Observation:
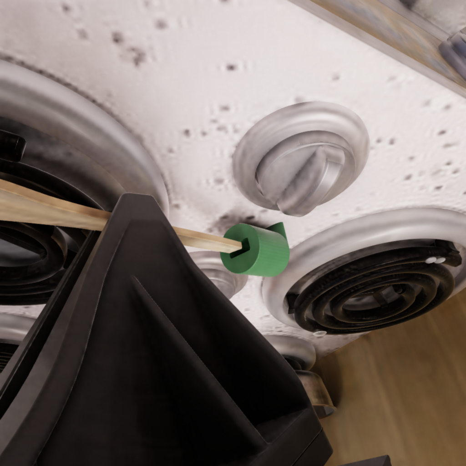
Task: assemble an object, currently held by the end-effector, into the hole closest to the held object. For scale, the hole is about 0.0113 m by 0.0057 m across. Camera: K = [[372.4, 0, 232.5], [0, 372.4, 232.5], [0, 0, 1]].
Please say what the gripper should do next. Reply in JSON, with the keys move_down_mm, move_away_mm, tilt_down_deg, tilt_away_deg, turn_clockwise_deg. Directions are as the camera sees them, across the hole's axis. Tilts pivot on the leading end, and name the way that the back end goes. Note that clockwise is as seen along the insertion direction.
{"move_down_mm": -0.2, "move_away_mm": 0.2, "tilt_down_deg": 0, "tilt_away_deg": 0, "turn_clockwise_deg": -5}
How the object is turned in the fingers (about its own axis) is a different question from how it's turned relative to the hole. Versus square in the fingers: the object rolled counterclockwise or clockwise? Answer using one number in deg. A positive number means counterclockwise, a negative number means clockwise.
-11.8
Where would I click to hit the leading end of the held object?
(234, 247)
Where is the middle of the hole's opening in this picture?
(238, 248)
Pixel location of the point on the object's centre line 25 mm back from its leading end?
(193, 239)
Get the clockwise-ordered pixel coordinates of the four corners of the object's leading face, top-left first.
(227, 247), (241, 242), (242, 248), (228, 253)
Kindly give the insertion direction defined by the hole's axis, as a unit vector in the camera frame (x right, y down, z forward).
[0.63, 0.15, 0.76]
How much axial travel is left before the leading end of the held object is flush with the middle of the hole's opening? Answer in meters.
0.0029 m
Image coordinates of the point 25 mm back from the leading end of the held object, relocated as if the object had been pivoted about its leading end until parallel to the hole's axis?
(192, 239)
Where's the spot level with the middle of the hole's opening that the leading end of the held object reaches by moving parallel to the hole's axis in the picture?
(239, 248)
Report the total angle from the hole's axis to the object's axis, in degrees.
0.4
